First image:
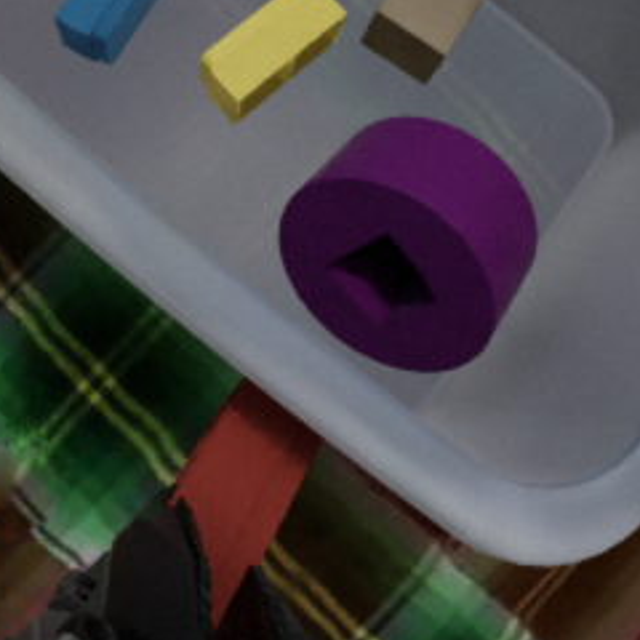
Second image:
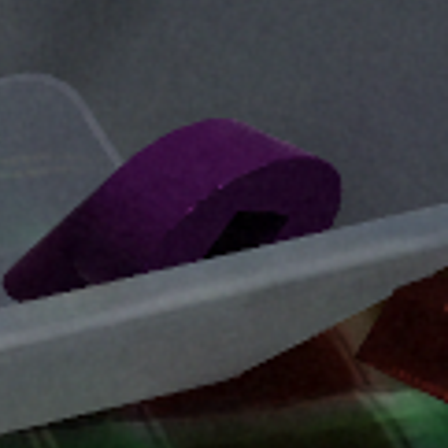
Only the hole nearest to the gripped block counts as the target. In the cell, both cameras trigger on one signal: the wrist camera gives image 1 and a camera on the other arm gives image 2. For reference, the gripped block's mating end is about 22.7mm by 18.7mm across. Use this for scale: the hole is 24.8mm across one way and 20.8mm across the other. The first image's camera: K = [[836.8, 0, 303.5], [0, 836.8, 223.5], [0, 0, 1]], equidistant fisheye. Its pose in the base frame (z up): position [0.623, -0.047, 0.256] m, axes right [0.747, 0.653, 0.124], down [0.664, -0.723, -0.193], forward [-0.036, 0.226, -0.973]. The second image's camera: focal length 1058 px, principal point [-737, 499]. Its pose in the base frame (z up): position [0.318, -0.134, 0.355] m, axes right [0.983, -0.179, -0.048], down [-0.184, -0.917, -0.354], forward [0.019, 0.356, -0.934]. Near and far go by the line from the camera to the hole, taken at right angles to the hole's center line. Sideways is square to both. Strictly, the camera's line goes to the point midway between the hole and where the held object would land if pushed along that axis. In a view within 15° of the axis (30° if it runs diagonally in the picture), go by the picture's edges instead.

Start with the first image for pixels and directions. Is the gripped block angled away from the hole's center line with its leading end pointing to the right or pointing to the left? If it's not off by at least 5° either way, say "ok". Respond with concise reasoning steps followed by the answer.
Leading end at [274, 413]
30 mm back along its center line: [204, 536]
If it were straight, that would be at [185, 523]
The difference has a component of 23.2 px to the right
At about 5.51 px/mm, that's 23.2 / 5.51 = 4.2 mm
Its back end leans asin(4.2 / 30) = 8° that way, so its leading end points to the left
=> Left
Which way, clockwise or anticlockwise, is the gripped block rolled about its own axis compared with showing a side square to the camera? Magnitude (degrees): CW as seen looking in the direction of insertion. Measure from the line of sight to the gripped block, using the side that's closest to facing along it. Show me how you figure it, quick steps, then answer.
Across its leading end, its midline runs from [235, 388] to [313, 438]
Square to the camera, that would run from [233, 390] to [315, 436]
So it's rolled about 7° clockwise
=> Clockwise, 7°
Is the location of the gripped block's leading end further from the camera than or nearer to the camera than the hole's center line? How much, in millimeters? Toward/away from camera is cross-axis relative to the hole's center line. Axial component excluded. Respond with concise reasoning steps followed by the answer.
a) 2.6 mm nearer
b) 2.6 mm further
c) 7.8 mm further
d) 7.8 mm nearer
The first image: leading end at [274, 413], hole at [381, 282]
The second image: leading end at [402, 313], hole at [238, 249]
Let g be the gap along the axis, d the offset away from the first image's camera, and s the offset to the right in the first image
s ≈ -0.6 mm
In the first image it looks 33.6 mm out along the axis: 0.75 g + 0.66 d = 33.6
In the second image it looks -5.8 mm across the axis (down is positive): 0.79 d - 0.61 s = -5.8
Solving: g = 51.7 mm, d = -7.8 mm
=> d
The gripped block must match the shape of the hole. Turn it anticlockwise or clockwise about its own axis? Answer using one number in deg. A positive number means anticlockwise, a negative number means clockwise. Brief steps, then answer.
Across its leading end, its midline runs from [235, 388] to [313, 438]
Matched to the hole, that would run from [240, 384] to [307, 441]
So it's rolled about 17° anticlockwise
=> -17
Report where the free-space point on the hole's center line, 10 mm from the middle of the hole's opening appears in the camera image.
[361, 307]
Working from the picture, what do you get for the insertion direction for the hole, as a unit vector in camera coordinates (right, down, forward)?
[0.52, -0.55, 0.65]
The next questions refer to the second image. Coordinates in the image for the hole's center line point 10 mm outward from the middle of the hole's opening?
[265, 264]
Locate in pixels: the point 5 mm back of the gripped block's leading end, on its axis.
[423, 322]
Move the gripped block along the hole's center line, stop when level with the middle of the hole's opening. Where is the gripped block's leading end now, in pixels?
[245, 227]
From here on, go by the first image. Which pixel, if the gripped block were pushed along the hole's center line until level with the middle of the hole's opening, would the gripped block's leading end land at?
[392, 263]
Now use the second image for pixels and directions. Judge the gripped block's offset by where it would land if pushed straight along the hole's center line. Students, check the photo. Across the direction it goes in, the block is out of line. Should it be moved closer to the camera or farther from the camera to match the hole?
Farther
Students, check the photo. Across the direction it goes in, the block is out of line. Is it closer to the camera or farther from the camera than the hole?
Closer
